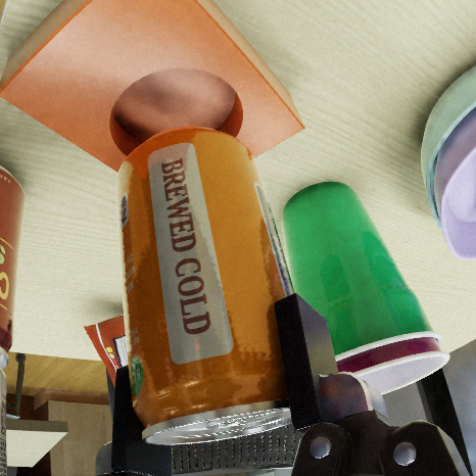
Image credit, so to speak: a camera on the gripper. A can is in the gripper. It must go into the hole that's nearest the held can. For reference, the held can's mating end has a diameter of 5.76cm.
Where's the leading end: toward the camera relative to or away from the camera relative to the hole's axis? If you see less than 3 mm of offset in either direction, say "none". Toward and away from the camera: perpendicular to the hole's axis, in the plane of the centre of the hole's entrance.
Away
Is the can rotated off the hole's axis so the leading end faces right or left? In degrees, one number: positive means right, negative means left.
-1
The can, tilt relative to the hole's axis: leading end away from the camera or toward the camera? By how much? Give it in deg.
1 degree toward
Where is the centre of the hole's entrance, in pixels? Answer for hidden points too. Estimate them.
(177, 123)
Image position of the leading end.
(184, 166)
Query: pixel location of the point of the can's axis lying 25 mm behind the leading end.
(193, 214)
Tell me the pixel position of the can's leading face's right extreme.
(240, 157)
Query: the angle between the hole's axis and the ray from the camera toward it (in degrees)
41
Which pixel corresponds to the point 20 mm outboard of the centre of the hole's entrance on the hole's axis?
(181, 155)
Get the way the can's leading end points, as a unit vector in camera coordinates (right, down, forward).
[-0.16, -0.84, 0.53]
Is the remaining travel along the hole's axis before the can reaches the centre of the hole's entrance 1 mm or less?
No
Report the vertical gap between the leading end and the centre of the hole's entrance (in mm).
20.1
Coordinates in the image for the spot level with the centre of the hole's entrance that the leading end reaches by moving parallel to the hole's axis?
(179, 134)
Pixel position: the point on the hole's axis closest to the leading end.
(181, 155)
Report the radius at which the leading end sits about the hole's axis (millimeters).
6.4
